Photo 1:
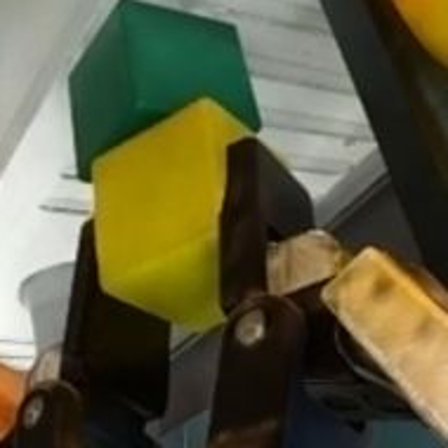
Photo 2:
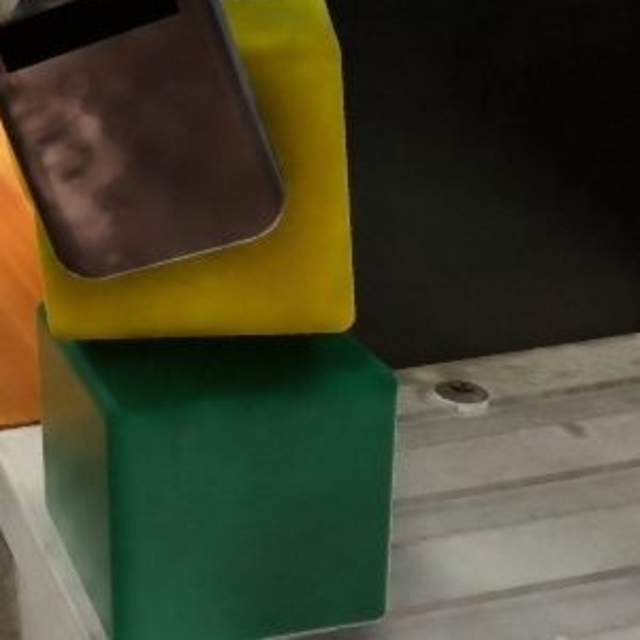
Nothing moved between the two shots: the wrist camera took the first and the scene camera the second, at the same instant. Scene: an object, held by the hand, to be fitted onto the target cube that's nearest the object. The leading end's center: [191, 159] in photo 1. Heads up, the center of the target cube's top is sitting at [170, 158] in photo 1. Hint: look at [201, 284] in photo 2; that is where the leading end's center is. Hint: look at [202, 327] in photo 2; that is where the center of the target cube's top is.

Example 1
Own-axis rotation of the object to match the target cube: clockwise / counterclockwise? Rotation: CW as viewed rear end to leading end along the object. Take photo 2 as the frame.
counterclockwise
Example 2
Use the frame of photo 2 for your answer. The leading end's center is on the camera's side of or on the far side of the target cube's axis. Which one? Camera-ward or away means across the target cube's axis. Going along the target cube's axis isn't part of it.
far side
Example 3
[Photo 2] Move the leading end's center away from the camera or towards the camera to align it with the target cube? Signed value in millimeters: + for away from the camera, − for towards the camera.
-5.0
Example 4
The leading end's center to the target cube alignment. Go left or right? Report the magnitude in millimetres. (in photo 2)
0.1 mm right
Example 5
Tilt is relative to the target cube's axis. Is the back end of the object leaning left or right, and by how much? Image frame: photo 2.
Left, 6°
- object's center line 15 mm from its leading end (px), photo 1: [200, 223]
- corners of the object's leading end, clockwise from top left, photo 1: [87, 159], [206, 91], [291, 158], [179, 215]
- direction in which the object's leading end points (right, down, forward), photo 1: [-0.14, -0.71, 0.69]
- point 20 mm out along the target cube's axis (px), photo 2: [205, 148]
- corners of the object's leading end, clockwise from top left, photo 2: [84, 244], [338, 230], [356, 337], [46, 346]
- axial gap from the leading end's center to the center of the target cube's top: 2.9 mm
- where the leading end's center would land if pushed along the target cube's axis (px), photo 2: [201, 309]
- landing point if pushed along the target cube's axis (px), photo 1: [189, 147]
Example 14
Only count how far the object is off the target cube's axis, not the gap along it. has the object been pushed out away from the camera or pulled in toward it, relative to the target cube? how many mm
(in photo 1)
pulled in toward the camera, 2.8 mm
